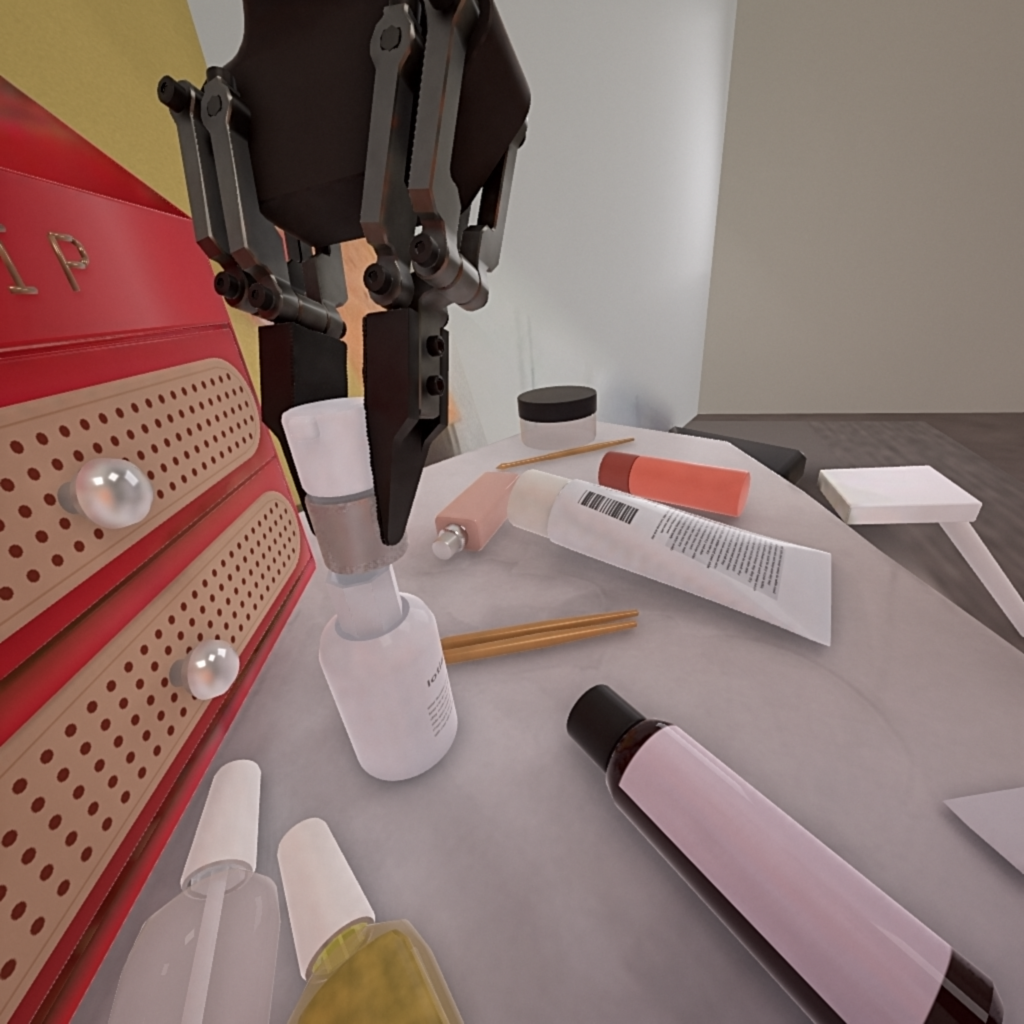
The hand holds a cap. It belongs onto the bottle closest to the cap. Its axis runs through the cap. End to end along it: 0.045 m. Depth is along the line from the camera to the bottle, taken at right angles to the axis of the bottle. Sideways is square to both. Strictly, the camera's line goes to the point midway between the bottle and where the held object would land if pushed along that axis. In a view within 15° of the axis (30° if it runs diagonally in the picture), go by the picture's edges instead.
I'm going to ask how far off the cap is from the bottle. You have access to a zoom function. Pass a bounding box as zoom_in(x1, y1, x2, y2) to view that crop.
zoom_in(230, 300, 520, 590)
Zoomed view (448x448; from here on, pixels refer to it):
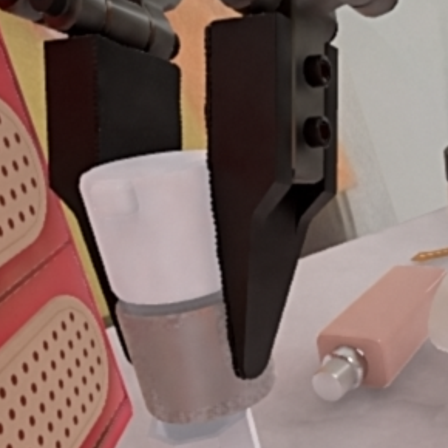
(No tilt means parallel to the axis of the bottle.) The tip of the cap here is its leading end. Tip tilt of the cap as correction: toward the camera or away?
As correction, the tip should be tilted 2° away from the camera.
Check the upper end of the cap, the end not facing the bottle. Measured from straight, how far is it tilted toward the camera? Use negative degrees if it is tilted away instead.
-2°
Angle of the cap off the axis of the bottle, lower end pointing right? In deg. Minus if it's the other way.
-1
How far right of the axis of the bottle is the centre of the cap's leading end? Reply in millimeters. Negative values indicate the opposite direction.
4
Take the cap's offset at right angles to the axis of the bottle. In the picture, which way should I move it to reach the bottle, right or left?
left
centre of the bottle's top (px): (198, 415)
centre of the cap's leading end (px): (214, 392)
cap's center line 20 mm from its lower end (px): (189, 298)
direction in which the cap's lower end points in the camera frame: [0.10, 0.91, 0.41]
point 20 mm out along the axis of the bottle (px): (172, 326)
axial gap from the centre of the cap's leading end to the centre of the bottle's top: 5 mm
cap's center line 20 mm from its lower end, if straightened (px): (188, 300)
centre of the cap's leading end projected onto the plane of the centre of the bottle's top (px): (220, 413)
